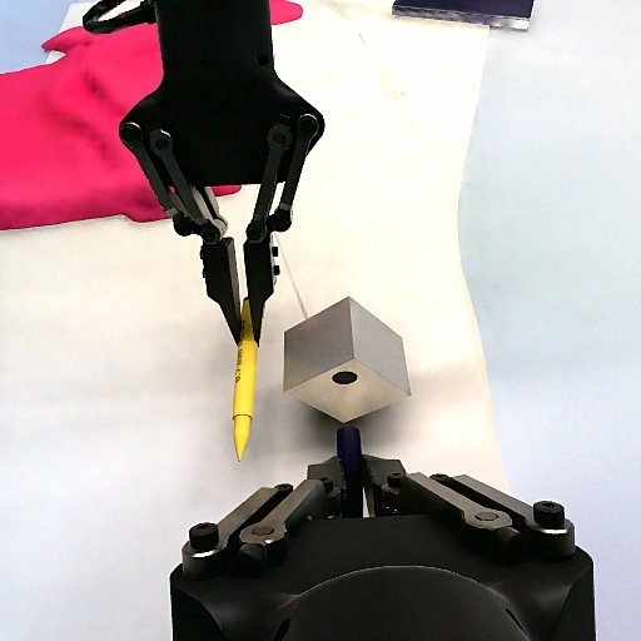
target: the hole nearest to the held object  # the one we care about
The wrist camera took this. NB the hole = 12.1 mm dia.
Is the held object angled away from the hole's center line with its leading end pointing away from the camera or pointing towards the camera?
Towards
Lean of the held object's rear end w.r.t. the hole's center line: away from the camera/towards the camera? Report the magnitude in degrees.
8 degrees away
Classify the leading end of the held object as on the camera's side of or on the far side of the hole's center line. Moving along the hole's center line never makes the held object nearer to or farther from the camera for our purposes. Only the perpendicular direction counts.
Far side
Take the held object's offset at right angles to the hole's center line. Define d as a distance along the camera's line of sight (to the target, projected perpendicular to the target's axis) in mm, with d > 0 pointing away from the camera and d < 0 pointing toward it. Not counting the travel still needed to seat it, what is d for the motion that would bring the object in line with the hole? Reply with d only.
-3.1
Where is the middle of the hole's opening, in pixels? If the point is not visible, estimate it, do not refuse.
(344, 377)
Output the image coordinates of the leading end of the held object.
(347, 430)
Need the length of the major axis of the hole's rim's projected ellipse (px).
25
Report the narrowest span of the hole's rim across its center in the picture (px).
13
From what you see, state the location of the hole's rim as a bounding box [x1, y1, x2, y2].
[332, 371, 357, 384]
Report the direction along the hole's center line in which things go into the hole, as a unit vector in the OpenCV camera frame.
[-0.03, -0.79, 0.61]
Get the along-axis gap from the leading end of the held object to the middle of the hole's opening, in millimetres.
25.5
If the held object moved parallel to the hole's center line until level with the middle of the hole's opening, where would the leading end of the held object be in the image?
(344, 381)
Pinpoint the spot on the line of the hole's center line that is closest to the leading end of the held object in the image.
(348, 427)
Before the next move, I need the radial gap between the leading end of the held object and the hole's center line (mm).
3.1
